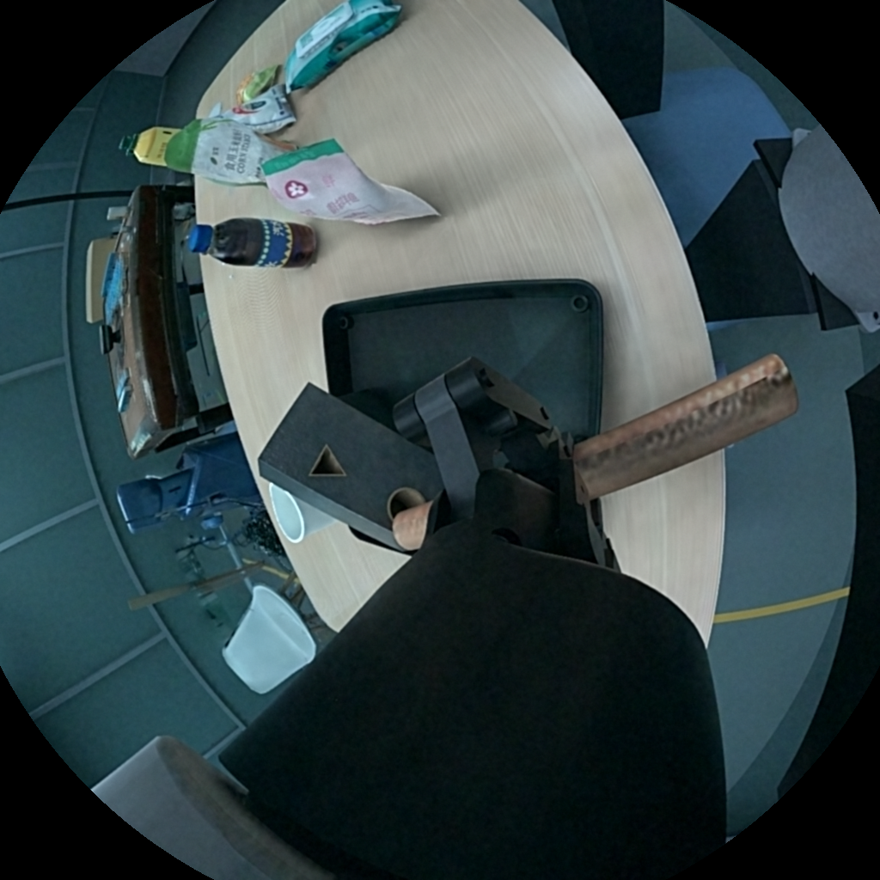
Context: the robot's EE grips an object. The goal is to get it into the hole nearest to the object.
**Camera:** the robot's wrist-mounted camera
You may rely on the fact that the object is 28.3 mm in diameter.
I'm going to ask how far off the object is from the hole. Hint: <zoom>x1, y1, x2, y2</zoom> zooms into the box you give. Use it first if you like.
<zoom>320, 450, 490, 620</zoom>
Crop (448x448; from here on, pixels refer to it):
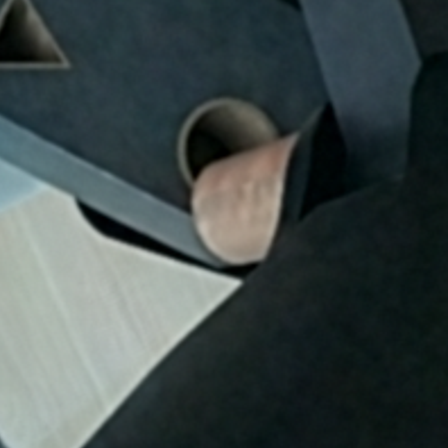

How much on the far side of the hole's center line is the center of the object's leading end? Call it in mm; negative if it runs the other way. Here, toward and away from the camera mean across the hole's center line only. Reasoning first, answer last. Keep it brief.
Leading end at (231, 212), hole at (231, 153)
Gap along the axis ≈ 15.1 mm
Pushed straight in, it lands at (211, 218)
Its miss has a component of 43.3 px nearer to the camera
Scale that way ≈ 3.2 px/mm
Offset = 43.3 / 3.2 = 13.5 mm
Answer: -13.5

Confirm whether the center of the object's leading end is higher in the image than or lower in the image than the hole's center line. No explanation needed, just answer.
lower

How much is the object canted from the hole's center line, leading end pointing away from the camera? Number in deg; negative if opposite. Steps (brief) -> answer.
If it were straight, the object would be seen about 23° from end-on
It's seen about 43° from end-on
Its tail end leans 43 - 23 = 20° further from the camera, so its leading end points nearer to the camera
Answer: -20
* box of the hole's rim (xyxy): [184, 105, 277, 203]
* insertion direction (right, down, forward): [-0.45, 0.35, 0.82]
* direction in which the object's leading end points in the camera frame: [-0.71, 0.37, 0.59]
